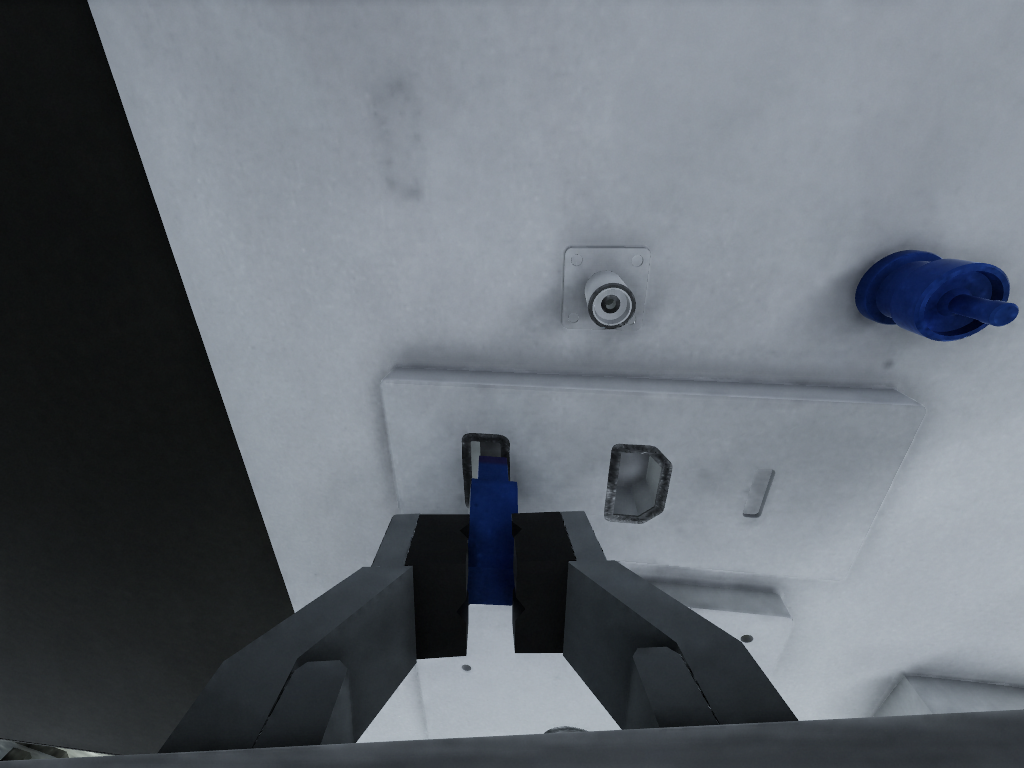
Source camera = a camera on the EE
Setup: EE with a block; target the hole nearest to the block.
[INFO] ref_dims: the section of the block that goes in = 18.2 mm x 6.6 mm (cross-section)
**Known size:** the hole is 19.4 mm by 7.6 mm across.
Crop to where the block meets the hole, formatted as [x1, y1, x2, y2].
[330, 390, 600, 660]
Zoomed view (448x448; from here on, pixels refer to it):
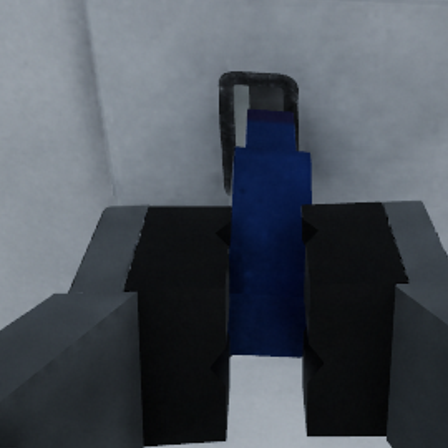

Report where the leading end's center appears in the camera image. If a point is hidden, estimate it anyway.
x=264, y=160

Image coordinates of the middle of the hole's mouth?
x=259, y=140

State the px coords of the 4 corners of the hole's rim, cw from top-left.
x=231, y=84, x=282, y=87, x=285, y=192, x=238, y=189

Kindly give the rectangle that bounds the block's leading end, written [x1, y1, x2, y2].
[236, 108, 293, 208]

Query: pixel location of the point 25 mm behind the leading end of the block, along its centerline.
x=265, y=312

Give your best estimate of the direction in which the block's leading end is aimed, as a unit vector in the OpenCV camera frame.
[-0.06, -0.44, 0.90]

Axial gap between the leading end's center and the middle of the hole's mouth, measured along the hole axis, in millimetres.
4.8 mm

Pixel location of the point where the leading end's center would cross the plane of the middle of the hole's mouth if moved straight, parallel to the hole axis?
x=269, y=140

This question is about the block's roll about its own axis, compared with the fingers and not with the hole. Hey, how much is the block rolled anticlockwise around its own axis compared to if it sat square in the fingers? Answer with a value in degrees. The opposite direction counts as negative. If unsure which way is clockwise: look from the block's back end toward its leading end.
-5

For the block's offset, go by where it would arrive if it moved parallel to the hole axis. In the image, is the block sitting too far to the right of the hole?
Yes

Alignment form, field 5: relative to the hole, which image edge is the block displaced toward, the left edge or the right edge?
Right edge

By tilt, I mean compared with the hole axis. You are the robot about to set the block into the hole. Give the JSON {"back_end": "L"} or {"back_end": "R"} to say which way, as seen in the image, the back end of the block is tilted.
{"back_end": "R"}

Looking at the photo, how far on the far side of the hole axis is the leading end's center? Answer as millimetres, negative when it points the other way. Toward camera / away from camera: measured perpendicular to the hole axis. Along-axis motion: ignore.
-0.5

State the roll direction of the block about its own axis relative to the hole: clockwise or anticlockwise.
clockwise

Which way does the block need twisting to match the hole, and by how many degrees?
Counterclockwise, 8°

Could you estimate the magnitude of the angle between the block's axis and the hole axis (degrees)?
10°

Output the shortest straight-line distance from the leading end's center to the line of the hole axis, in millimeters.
1.5 mm
